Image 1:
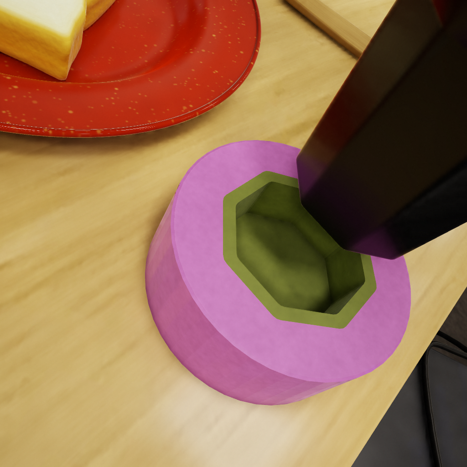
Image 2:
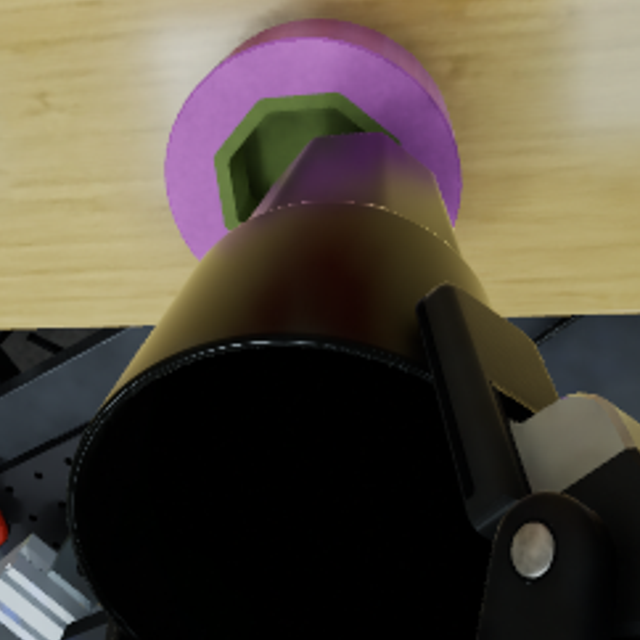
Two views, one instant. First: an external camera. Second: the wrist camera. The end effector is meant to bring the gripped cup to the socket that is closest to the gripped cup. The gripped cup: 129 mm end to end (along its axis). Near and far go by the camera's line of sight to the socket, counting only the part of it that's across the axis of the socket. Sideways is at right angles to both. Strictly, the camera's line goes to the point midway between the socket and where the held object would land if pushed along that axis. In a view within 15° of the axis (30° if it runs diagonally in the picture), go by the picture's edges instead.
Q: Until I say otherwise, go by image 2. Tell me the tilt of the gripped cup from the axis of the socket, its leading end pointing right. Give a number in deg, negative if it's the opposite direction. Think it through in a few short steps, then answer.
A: Leading end at (356, 208)
50 mm back along its center line: (344, 288)
If it were straight, that would be at (346, 287)
The difference has a component of 2.1 px left
At about 3.98 px/mm, that's 2.1 / 3.98 = 0.5 mm
Its tail end leans asin(0.5 / 50) = 1° that way, so its leading end points right
=> 1
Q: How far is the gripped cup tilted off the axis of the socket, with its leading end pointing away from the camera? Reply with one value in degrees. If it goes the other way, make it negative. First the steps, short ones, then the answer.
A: If it were straight, the gripped cup would be seen about 23° from end-on
It's seen about 24° from end-on
Its tail end leans 24 - 23 = 1° away from the camera, so its leading end points towards the camera
=> -1
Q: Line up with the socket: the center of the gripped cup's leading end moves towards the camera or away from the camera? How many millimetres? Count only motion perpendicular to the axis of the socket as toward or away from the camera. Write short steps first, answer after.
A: Image 2: leading end at (356, 208), socket at (310, 186)
Image 1: leading end at (356, 196), socket at (301, 243)
Let g be the gap along the axis, d the offset away from image 2's camera, and s the offset to the right in image 2
s ≈ 16.4 mm
In image 2 it looks 2.7 mm out along the axis: 0.38 g + 0.92 d - 0.08 s = 2.7
In image 1 it looks 26.4 mm out along the axis: 0.69 g - 0.23 d + 0.68 s = 26.4
Solving: g = 20.7 mm, d = -4.2 mm
=> Away, 4.2 mm
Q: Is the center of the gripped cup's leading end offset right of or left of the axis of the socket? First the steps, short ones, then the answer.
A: Leading end at (356, 208), socket at (310, 186)
Gap along the axis ≈ 20.5 mm
Pushed straight in, it lands at (359, 184)
Its miss has a component of 47.7 px right
Scale that way ≈ 2.92 px/mm
Offset = 47.7 / 2.92 = 16.3 mm
=> Right
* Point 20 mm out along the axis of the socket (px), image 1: (330, 216)
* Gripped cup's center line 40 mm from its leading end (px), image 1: (436, 122)
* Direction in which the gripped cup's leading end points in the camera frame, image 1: [-0.38, 0.49, 0.79]
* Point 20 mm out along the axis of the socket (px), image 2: (303, 209)
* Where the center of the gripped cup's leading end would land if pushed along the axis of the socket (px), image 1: (325, 225)
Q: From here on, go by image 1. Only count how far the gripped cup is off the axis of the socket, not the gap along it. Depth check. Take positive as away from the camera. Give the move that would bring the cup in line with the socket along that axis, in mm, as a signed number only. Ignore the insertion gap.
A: -16.8
